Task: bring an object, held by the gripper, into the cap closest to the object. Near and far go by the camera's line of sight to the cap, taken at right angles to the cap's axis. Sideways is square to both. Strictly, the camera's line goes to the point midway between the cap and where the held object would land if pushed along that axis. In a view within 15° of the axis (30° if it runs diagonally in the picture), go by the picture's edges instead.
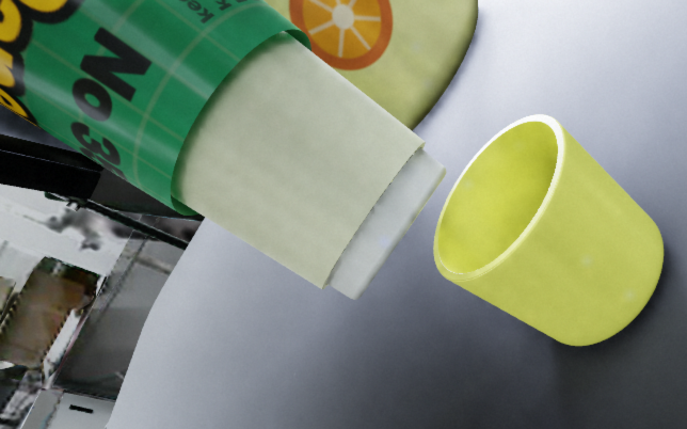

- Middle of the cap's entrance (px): (492, 196)
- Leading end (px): (402, 236)
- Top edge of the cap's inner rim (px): (539, 121)
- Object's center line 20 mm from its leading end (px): (279, 150)
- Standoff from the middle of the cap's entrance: 8 mm
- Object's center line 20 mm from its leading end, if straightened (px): (270, 157)
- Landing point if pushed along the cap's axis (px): (445, 261)

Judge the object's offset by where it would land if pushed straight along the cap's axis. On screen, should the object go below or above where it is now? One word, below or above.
above

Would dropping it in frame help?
No

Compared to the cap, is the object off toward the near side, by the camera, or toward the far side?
Toward the far side, 2 mm.

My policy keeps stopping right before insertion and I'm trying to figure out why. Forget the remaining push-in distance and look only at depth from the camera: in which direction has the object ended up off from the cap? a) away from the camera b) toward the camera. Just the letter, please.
a

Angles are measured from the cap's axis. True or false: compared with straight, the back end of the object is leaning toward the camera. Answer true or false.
false

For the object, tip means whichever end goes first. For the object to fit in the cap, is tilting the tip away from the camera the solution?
Yes

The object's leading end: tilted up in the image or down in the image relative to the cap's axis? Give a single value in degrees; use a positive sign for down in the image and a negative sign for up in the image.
3

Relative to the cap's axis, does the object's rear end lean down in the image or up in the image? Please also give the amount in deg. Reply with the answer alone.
3° up
